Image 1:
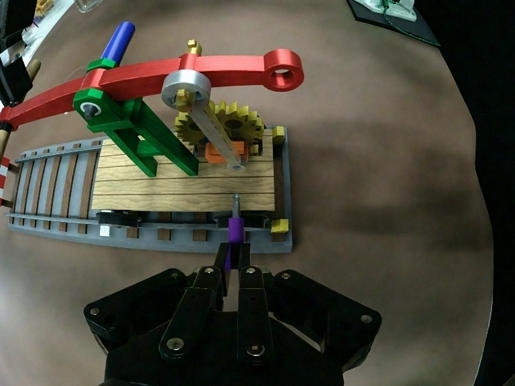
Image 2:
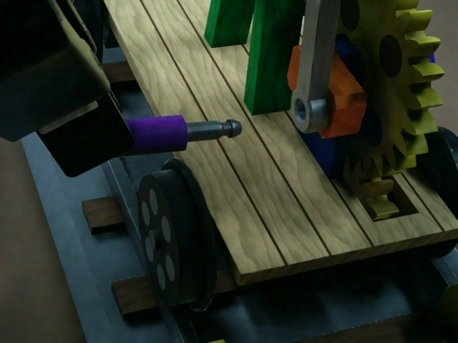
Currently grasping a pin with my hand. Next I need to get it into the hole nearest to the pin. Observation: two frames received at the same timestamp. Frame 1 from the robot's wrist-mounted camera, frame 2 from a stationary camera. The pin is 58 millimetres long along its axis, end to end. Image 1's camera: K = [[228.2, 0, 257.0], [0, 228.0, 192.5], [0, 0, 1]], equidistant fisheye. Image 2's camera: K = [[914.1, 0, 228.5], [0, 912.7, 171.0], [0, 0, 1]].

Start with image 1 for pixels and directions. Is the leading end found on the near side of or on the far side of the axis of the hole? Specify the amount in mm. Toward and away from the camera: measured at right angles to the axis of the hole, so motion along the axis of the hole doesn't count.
3.1 mm to the far side
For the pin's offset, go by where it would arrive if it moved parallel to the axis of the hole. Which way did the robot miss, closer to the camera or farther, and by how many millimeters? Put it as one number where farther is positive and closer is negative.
+3.1 mm
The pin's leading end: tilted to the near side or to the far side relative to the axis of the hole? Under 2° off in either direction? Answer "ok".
Far side
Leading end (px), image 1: [236, 194]
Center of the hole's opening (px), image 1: [236, 167]
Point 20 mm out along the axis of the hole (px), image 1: [236, 192]
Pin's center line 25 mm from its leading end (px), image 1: [236, 225]
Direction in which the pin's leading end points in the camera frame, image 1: [-0.02, -0.95, 0.31]
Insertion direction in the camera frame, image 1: [-0.01, -0.97, 0.22]
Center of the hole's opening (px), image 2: [300, 110]
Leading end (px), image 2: [239, 127]
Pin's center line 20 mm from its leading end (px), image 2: [180, 133]
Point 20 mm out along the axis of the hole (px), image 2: [243, 120]
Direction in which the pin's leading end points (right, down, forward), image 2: [0.91, -0.10, 0.40]
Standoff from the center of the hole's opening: 20.9 mm
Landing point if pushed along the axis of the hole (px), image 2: [298, 117]
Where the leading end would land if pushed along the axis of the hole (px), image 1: [236, 168]
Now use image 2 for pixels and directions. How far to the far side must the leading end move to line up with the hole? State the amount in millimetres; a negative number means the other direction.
-2.2
